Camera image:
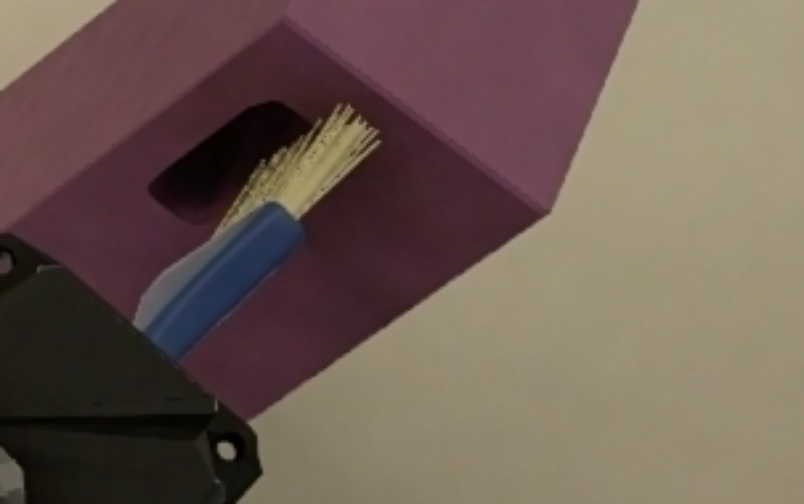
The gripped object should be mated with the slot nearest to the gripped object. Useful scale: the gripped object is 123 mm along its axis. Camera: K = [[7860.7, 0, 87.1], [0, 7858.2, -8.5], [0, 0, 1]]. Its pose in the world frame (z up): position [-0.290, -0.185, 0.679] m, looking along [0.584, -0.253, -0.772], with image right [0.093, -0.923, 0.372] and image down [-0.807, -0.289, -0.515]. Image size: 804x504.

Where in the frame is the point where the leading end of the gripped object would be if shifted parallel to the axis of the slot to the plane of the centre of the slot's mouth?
(324, 142)

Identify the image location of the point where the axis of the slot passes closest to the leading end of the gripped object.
(230, 173)

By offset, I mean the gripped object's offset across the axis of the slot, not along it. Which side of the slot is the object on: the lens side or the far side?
the lens side

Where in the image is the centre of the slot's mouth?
(234, 163)

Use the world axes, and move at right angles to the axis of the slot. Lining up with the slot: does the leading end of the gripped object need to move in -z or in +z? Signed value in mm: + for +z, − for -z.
-9.8

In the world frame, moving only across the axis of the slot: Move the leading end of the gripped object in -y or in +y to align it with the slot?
+y

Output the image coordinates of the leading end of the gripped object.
(319, 151)

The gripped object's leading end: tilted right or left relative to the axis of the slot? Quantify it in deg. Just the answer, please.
12° right

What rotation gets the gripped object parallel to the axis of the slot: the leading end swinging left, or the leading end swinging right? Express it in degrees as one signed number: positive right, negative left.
-12

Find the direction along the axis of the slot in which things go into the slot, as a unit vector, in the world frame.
[0.96, -0.27, 0.00]

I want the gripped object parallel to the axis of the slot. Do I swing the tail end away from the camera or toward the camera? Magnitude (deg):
3° away

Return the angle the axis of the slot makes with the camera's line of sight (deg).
52

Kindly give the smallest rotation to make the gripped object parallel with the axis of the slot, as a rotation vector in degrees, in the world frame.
[0, -1, 13]

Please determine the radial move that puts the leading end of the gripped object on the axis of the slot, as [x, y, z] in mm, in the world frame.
[1.5, 5.4, -9.8]
